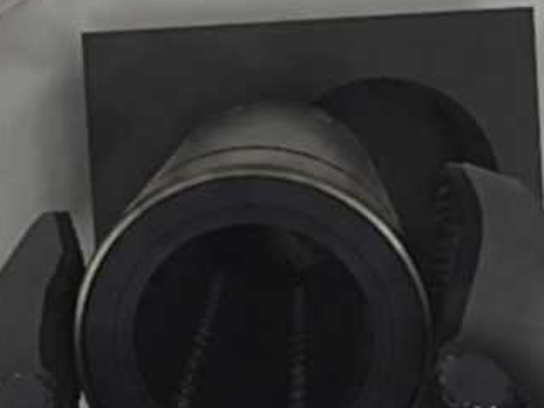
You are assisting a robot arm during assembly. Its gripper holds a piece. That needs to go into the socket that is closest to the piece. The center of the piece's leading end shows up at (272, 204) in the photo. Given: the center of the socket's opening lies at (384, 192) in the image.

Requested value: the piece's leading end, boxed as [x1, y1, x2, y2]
[165, 98, 379, 306]
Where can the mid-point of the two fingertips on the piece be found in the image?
(256, 229)
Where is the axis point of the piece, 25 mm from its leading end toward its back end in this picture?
(267, 238)
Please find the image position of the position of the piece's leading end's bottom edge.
(273, 307)
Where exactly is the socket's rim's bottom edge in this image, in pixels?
(384, 308)
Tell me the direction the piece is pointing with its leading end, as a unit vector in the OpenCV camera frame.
[0.02, -0.12, 0.99]
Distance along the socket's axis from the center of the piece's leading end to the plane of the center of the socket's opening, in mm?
Unclear when looking along the axis: about 0 to 16 mm. A side view would help.
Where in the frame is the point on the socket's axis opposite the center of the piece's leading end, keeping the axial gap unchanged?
(386, 195)
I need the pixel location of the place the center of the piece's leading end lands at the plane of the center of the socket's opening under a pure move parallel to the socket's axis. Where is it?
(272, 201)
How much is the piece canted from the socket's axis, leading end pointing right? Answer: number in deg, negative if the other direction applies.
1
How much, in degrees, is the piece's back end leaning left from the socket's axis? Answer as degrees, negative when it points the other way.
1
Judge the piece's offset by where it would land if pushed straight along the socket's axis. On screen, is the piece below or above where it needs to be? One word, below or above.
below
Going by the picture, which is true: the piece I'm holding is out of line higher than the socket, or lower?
lower
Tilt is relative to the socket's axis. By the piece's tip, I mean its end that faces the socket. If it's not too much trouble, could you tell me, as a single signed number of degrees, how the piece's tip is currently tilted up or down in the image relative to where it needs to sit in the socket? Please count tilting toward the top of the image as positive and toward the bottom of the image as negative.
+6°
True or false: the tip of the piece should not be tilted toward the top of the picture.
True
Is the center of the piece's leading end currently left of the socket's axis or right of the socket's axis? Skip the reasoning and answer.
Left
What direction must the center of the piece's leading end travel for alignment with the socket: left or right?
Right
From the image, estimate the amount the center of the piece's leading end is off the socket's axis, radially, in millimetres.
27.4 mm
